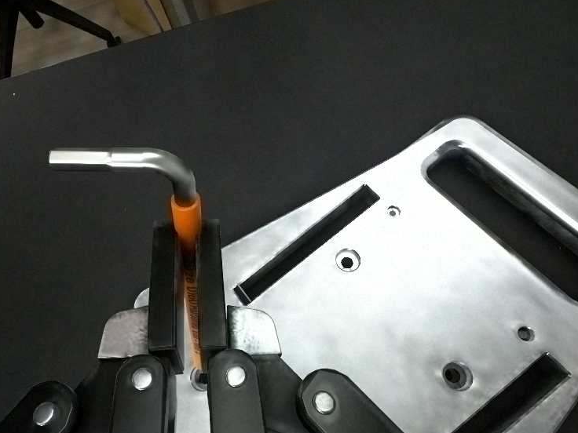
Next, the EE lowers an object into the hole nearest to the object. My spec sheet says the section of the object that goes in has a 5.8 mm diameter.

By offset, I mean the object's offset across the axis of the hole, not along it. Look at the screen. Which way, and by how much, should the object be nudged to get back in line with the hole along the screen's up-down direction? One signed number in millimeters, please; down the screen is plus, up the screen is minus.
+4.2 mm

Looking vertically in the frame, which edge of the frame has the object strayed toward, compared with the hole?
The top edge

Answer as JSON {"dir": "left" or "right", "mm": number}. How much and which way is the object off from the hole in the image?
{"dir": "right", "mm": 1.0}

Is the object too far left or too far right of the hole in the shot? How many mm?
Right, 1.0 mm

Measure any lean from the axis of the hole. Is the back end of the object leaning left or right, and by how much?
Right, 12°

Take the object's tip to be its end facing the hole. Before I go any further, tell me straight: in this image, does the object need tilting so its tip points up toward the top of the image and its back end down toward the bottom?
Yes
